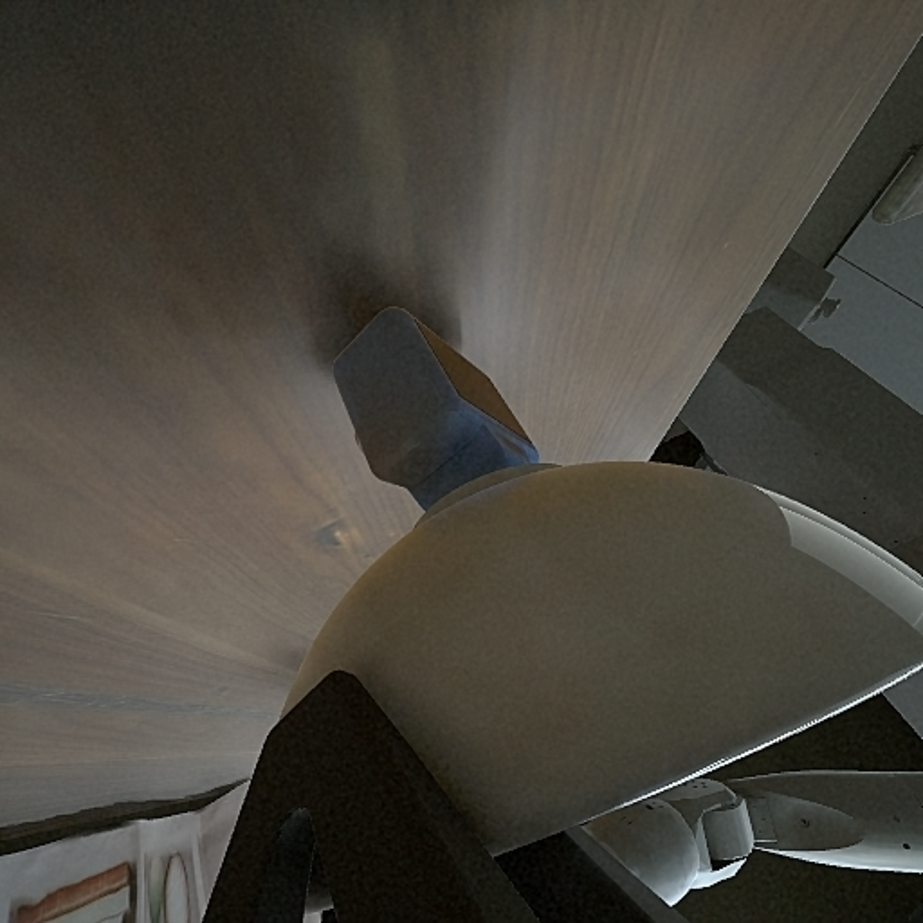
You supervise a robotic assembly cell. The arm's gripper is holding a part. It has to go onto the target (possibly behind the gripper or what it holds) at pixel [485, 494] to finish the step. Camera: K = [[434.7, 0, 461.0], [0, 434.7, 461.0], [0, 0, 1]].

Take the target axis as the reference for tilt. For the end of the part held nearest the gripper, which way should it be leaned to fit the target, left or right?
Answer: right
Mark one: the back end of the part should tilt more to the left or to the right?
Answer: right
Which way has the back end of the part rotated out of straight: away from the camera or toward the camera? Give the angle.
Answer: Toward the camera, 4°
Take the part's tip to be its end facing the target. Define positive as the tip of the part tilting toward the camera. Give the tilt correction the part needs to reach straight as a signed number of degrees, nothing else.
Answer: 4
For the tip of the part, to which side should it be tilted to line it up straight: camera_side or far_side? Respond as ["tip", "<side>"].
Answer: ["tip", "camera_side"]
